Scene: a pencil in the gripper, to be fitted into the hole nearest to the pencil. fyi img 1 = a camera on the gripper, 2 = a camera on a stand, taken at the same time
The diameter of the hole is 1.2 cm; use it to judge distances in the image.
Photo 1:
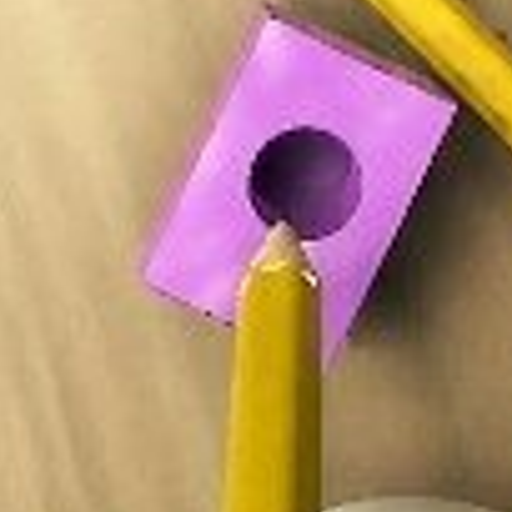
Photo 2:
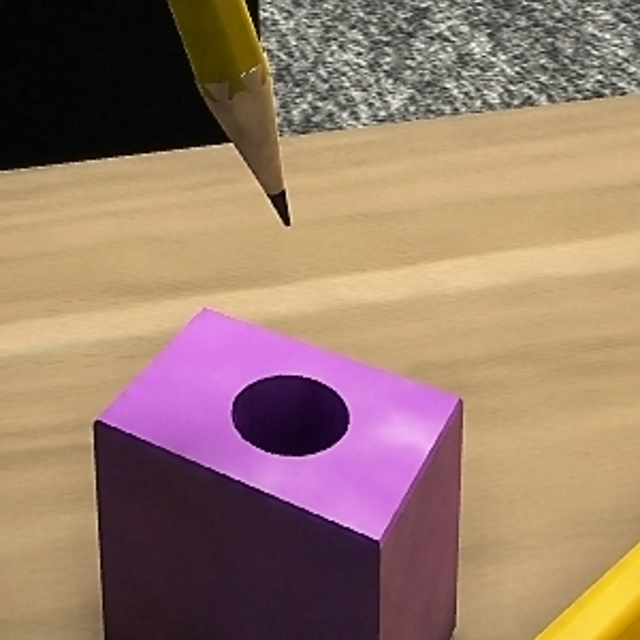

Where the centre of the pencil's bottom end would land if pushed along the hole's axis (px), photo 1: [278, 185]
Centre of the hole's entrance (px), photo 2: [290, 413]
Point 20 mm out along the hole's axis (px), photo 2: [288, 237]
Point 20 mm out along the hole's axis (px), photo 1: [313, 212]
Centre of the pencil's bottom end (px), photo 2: [288, 225]
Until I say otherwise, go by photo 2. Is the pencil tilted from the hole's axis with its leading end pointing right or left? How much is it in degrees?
Right, 18°
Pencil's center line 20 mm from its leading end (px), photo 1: [280, 315]
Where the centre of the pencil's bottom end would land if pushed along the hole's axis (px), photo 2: [289, 395]
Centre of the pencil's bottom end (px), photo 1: [284, 212]
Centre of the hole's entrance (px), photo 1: [305, 184]
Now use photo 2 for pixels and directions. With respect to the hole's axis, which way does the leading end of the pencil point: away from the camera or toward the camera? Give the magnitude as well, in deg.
Toward, 3°
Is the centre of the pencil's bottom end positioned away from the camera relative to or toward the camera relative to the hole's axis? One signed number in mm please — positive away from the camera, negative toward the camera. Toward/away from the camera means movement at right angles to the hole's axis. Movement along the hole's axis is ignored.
3
